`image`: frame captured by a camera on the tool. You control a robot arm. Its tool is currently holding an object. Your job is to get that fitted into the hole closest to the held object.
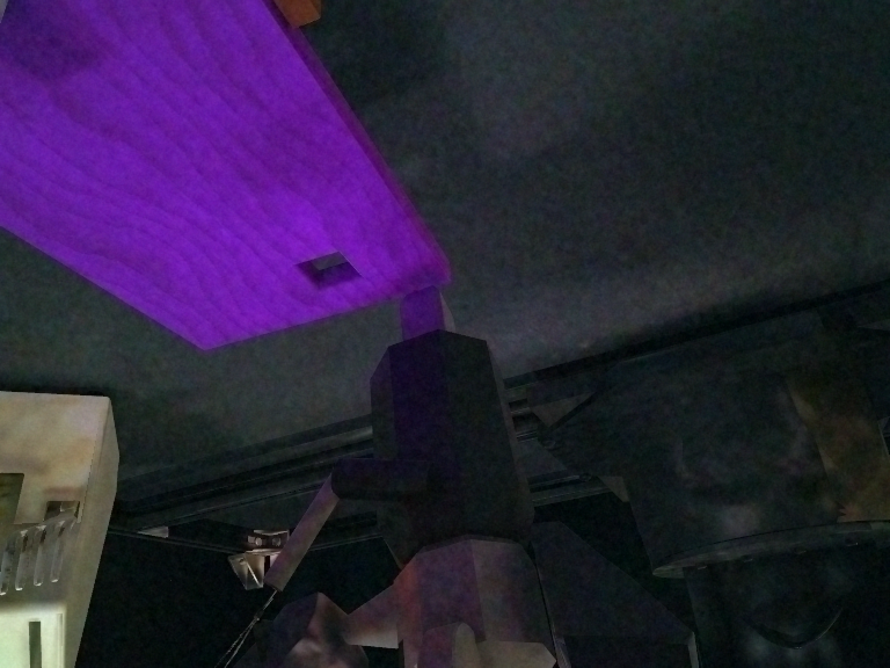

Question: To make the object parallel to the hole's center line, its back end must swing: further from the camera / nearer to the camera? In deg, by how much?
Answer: further, 16.3°

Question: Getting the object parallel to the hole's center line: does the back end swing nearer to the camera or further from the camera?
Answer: further

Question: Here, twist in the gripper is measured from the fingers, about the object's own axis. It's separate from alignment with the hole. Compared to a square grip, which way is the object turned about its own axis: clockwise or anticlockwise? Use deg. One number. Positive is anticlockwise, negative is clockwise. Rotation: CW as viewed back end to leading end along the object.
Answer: 0.2

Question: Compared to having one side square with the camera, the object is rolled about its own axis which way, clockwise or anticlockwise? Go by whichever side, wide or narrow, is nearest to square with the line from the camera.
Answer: anticlockwise

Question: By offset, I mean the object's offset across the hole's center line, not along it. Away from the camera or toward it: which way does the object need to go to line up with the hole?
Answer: toward

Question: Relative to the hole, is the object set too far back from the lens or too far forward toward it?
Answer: Too far back from the lens, 4.3 mm.
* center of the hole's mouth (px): [328, 272]
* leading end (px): [424, 299]
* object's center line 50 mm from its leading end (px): [451, 480]
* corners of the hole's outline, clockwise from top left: [293, 266], [339, 252], [362, 278], [318, 290]
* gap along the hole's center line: 6.0 mm
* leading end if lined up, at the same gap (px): [328, 294]
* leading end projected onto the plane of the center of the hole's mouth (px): [422, 278]
